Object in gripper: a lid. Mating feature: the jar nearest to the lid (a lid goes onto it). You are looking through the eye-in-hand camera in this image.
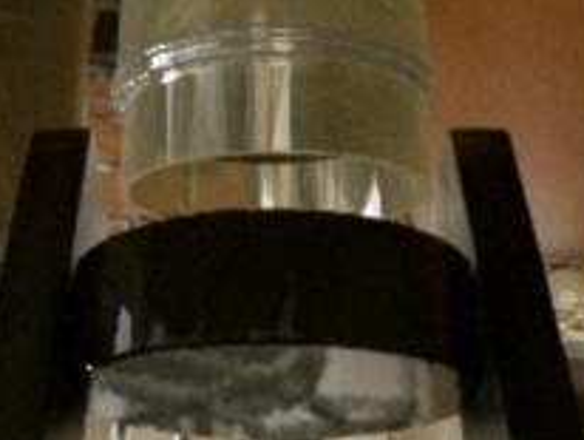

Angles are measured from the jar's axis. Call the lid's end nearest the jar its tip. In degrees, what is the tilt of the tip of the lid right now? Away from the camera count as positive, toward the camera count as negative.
+8°
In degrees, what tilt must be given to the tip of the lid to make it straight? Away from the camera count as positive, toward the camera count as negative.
-8°
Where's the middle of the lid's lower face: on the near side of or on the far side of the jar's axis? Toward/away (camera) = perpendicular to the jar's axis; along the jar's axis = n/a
near side
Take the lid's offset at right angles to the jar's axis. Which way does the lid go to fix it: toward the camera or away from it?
Away from the camera, 9.7 mm.
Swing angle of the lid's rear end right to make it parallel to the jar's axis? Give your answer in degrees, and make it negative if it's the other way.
0
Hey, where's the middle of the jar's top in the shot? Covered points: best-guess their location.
[274, 196]
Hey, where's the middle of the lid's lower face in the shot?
[273, 282]
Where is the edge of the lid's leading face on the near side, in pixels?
[272, 206]
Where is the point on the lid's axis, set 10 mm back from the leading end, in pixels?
[273, 377]
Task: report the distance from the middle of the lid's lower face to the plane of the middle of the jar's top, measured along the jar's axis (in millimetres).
12.2
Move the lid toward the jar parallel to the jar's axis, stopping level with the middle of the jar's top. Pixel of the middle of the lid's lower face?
[272, 176]
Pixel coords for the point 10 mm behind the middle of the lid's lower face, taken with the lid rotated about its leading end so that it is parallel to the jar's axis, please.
[274, 379]
